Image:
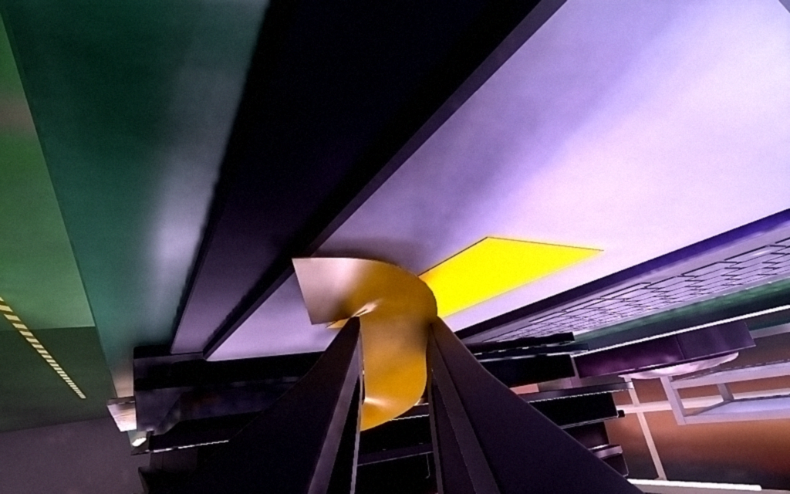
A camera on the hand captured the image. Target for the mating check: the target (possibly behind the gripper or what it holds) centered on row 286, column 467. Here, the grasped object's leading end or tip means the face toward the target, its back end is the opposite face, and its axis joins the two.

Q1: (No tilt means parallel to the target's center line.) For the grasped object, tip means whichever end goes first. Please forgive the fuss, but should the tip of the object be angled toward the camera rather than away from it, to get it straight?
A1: Yes
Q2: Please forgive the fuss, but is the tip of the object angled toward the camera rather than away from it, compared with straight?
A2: No
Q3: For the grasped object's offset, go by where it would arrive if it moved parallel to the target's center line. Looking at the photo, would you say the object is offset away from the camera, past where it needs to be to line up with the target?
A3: No
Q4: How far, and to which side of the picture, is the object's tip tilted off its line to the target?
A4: 2° to the left
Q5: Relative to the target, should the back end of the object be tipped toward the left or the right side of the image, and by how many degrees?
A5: Toward the left side, 2 degrees
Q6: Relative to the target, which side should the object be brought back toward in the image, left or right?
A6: Right
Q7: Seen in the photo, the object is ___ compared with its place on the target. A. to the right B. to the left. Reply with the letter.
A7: B
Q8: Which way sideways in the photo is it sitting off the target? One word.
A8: left
